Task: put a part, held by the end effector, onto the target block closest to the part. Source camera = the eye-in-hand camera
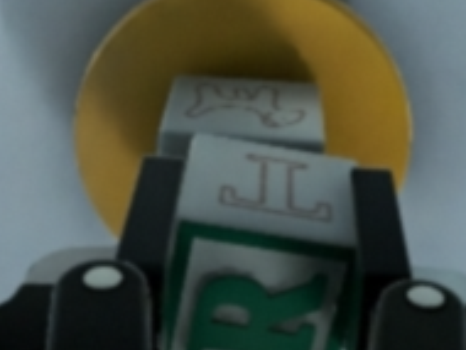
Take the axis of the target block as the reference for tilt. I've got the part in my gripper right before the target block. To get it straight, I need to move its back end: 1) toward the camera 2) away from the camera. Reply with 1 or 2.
1
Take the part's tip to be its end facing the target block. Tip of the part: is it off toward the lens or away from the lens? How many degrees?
Toward the lens, 2°
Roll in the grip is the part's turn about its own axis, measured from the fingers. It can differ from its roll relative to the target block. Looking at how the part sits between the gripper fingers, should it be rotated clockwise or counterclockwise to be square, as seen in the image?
Counterclockwise
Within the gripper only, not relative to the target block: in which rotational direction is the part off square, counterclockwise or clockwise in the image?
Clockwise
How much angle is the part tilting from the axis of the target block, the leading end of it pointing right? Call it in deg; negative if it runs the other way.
0
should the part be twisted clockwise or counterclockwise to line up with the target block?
counterclockwise
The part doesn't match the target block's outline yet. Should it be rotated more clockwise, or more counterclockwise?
It should be rotated more counterclockwise.
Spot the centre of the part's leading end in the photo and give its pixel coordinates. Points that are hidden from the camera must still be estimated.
(261, 217)
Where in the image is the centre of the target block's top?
(237, 212)
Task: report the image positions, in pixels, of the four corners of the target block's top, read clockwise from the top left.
(157, 131), (326, 141), (313, 290), (149, 282)
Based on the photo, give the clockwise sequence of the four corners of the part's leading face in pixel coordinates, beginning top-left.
(194, 129), (359, 158), (324, 301), (165, 276)
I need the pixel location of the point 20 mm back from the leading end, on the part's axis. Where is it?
(258, 279)
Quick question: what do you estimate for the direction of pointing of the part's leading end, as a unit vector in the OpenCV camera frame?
[-0.06, -0.28, 0.96]
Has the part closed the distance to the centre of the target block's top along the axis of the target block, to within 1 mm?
yes
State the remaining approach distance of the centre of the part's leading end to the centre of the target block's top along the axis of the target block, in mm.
0.6 mm
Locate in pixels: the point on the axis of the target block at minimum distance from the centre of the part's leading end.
(237, 214)
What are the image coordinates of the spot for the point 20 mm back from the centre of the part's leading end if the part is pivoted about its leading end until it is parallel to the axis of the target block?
(258, 276)
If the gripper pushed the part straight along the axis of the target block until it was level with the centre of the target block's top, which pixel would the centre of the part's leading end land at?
(261, 216)
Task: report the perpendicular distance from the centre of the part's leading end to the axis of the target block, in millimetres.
4.5
